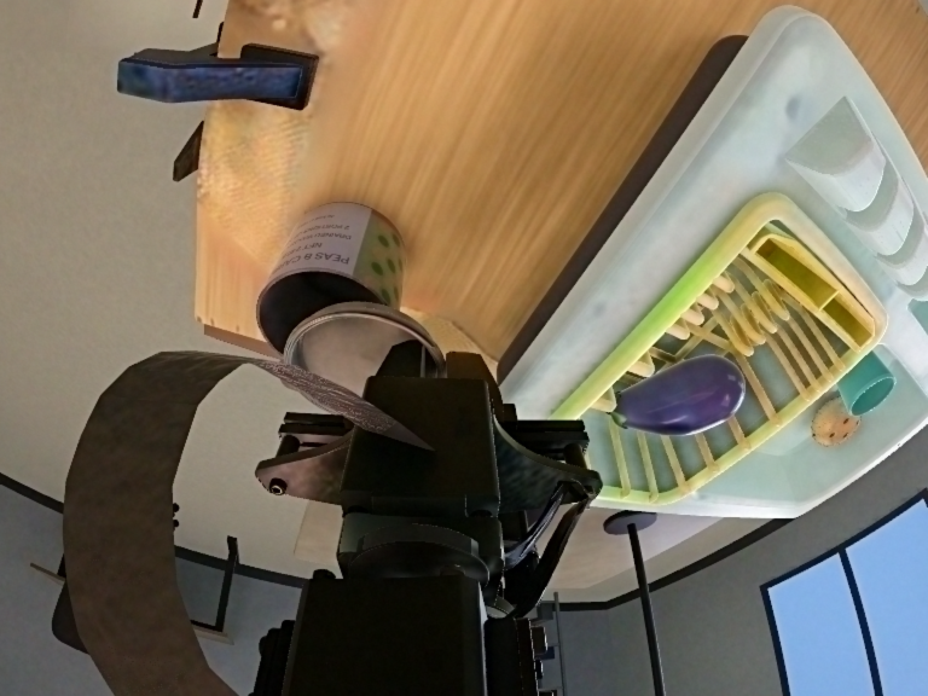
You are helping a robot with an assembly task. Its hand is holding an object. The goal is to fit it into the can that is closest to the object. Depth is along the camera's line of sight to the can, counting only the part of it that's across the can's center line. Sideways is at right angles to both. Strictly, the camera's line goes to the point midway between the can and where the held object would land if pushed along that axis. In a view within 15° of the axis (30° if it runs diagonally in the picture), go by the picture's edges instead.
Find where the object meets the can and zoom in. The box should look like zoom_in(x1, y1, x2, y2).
zoom_in(190, 130, 530, 470)
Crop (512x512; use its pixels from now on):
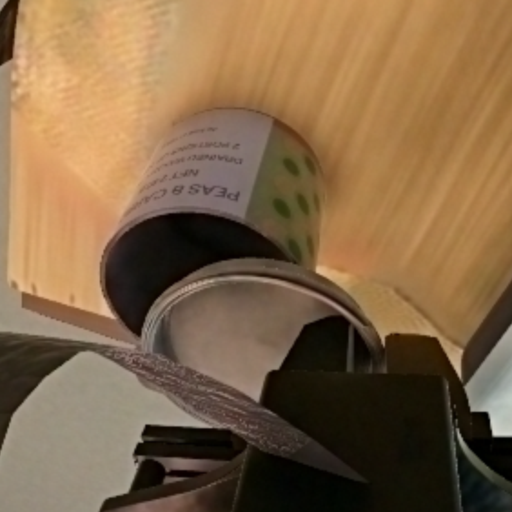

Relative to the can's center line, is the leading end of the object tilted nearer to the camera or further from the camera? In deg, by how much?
Further, 1°
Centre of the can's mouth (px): x=203, y=297
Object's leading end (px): x=265, y=342
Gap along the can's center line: 14.6 mm
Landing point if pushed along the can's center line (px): x=272, y=304
